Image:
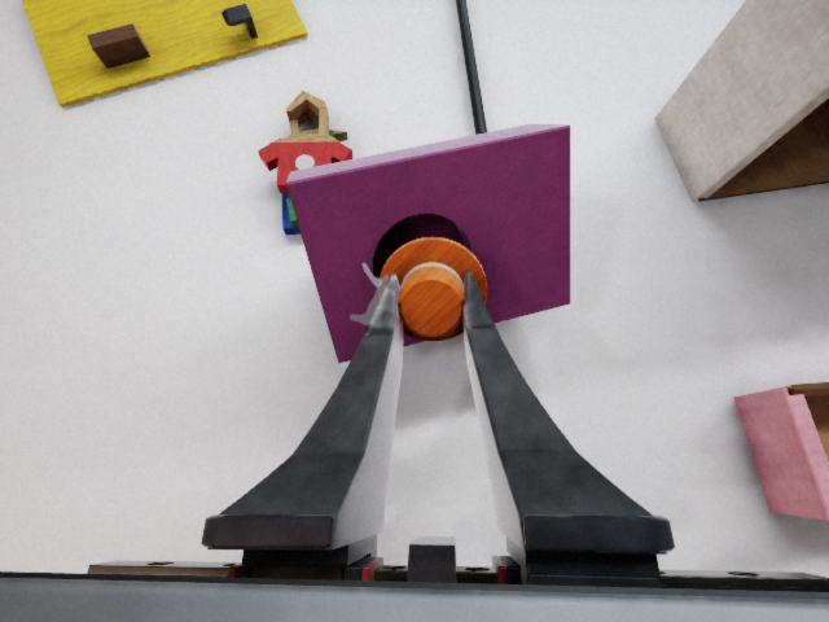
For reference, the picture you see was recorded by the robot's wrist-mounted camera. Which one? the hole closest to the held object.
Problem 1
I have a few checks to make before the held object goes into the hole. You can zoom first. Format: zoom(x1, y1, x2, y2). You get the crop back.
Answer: zoom(310, 180, 510, 380)
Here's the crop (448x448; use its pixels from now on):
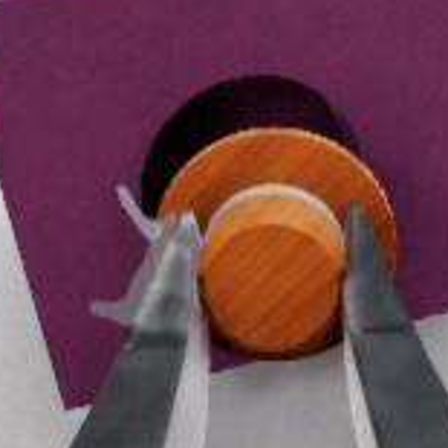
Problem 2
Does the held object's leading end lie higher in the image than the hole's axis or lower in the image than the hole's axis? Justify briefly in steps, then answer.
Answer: Leading end at (274, 245), hole at (255, 191)
Gap along the axis ≈ 12.7 mm
Pushed straight in, it lands at (254, 217)
Its miss has a component of 25.9 px toward the bottom of the picture
Scale that way ≈ 5.92 px/mm
Offset = 25.9 / 5.92 = 4.4 mm
So: Lower
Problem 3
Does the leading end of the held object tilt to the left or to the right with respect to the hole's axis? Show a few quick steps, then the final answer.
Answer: Leading end at (274, 245)
10 mm back along its center line: (272, 270)
If it were straight, that would be at (291, 271)
The difference has a component of 18.7 px to the left
At about 6.89 px/mm, that's 18.7 / 6.89 = 2.7 mm
Its back end leans asin(2.7 / 10) = 16° that way, so its leading end points to the right
So: Right
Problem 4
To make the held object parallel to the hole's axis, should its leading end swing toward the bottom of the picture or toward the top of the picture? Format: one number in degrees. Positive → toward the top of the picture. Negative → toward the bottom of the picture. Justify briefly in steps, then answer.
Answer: Leading end at (274, 245)
10 mm back along its center line: (272, 270)
If it were straight, that would be at (291, 271)
The difference has a component of 1.4 px toward the top of the picture
At about 6.57 px/mm, that's 1.4 / 6.57 = 0.2 mm
Its back end leans asin(0.2 / 10) = 1° that way, so its leading end points toward the bottom of the picture
So: 1
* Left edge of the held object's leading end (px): (155, 243)
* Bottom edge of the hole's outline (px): (254, 296)
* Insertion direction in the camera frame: [-0.21, -0.41, 0.89]
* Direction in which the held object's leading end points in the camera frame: [0.06, -0.40, 0.92]
